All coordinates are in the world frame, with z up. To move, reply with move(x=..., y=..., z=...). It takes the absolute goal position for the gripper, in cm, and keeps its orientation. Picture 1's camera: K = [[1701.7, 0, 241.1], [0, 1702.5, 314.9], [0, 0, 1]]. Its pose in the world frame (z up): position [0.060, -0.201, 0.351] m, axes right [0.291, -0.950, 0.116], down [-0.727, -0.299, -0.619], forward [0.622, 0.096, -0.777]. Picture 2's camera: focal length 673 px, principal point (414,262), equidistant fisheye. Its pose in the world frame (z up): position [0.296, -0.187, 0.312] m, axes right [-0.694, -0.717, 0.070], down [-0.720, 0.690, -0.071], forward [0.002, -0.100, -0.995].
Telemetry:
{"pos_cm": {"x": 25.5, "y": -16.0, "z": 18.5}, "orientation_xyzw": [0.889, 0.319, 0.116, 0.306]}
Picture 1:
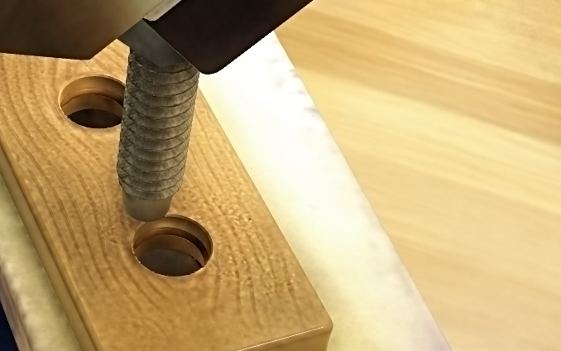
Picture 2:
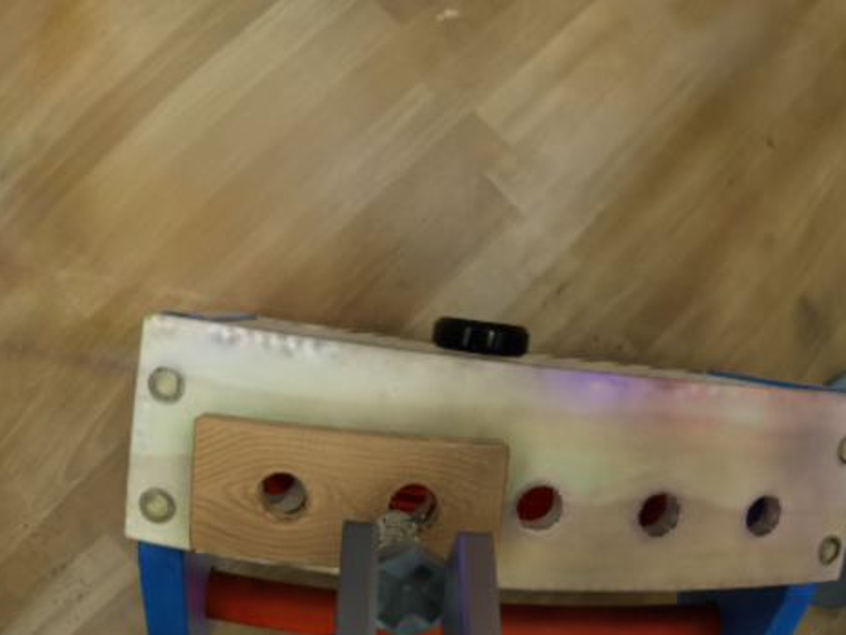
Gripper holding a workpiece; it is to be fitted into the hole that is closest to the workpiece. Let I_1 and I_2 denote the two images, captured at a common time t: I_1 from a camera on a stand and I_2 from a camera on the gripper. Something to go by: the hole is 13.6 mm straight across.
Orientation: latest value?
[0.889, 0.319, 0.116, 0.306]
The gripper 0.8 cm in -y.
move(x=25.5, y=-16.8, z=18.5)
